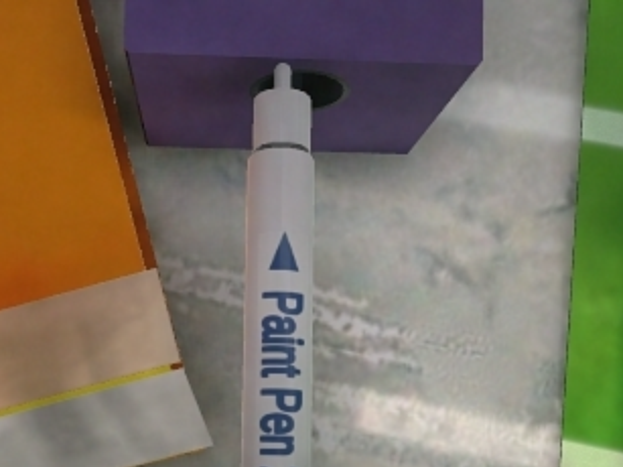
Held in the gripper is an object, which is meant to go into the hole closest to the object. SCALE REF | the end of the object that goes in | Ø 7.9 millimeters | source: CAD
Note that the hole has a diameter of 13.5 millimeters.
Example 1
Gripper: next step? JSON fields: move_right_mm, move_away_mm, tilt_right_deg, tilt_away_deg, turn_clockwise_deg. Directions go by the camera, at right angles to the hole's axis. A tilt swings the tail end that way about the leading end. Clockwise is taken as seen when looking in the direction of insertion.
{"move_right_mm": 2.5, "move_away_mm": 11.8, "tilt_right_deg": 0, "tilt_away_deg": 5, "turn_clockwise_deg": 0}
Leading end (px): (282,64)
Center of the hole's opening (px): (299,92)
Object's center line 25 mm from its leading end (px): (280,237)
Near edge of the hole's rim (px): (300,72)
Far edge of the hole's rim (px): (299,109)
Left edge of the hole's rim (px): (255,92)
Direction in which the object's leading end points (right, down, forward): [0.02, -0.99, 0.10]
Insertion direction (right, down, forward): [0.01, -1.00, 0.02]
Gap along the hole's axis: 1 mm
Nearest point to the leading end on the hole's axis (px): (299,98)
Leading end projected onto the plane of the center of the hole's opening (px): (283,57)
